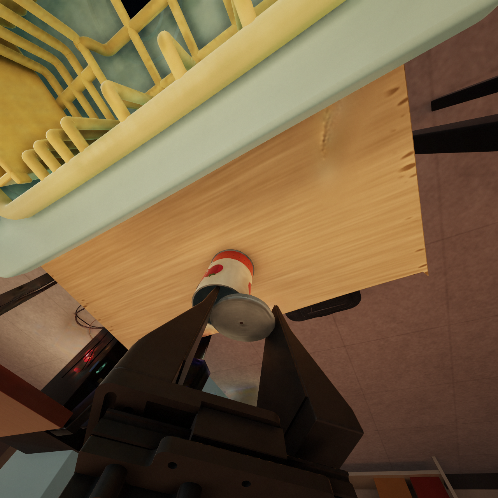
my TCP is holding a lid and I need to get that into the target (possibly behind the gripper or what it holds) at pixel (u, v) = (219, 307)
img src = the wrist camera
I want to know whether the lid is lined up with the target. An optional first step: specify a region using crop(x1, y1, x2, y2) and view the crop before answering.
crop(190, 250, 380, 440)
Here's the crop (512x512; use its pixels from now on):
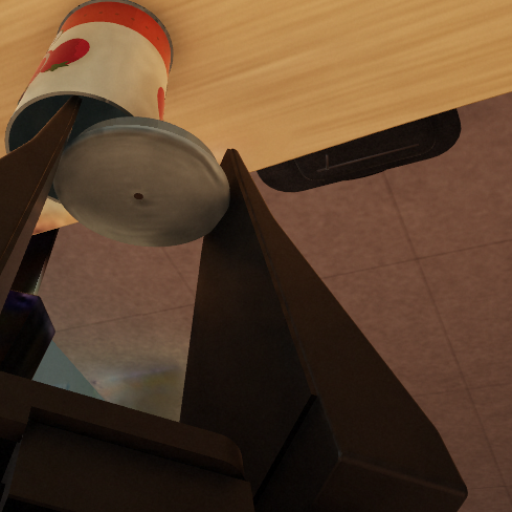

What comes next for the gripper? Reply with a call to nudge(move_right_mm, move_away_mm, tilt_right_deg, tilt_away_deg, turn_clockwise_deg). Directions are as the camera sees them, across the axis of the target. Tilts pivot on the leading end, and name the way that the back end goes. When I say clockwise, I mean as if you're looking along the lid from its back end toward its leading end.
nudge(-18.5, 7.2, 0, -6, 0)

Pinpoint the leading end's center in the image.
x=143, y=171

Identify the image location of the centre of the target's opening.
x=79, y=153

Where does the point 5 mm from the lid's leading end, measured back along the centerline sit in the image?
x=140, y=187

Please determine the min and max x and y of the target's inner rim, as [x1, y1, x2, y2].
[9, 94, 151, 205]

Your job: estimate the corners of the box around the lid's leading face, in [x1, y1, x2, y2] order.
[68, 115, 220, 219]

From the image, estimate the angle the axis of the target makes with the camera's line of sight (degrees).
46 deg

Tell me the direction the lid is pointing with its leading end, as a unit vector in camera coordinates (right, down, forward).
[0.12, -0.52, 0.84]

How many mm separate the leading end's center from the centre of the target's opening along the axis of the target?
7.7 mm

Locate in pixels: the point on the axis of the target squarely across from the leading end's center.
x=72, y=174

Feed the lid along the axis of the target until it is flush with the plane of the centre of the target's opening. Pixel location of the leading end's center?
x=146, y=151
